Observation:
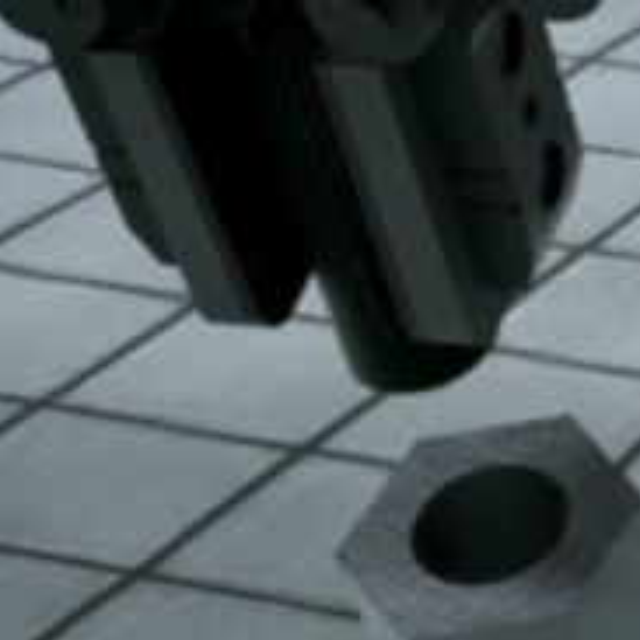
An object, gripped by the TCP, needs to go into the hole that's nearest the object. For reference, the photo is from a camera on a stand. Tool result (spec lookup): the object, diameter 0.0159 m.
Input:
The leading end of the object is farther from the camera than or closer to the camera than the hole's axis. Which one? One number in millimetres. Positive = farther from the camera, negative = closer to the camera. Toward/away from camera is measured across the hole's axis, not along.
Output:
4
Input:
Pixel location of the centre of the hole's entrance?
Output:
(489,524)
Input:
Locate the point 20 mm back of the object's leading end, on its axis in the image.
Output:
(367,188)
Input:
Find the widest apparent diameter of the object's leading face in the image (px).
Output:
162
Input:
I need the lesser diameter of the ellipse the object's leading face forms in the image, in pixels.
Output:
104
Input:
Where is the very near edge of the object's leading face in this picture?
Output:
(441,388)
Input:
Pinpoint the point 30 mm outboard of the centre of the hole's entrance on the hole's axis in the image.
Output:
(409,316)
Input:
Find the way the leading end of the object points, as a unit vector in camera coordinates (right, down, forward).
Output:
[0.21, 0.69, 0.69]
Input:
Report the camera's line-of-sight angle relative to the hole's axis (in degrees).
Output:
46
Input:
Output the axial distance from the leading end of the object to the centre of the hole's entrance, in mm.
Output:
23
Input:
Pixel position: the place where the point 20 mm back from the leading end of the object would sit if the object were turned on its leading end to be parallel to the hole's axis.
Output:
(366,192)
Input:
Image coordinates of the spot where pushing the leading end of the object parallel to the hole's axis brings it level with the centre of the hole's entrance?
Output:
(484,500)
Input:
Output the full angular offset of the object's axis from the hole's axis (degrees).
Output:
2
